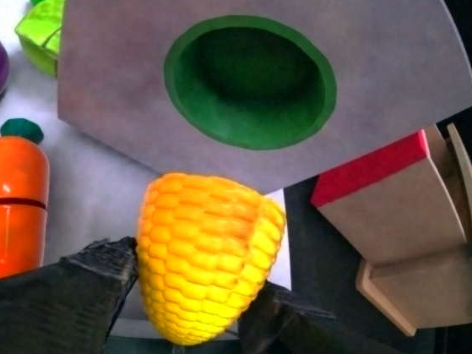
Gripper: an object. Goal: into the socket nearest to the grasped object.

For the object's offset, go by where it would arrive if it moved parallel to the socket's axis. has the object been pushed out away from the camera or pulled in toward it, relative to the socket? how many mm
pushed out away from the camera, 22.2 mm
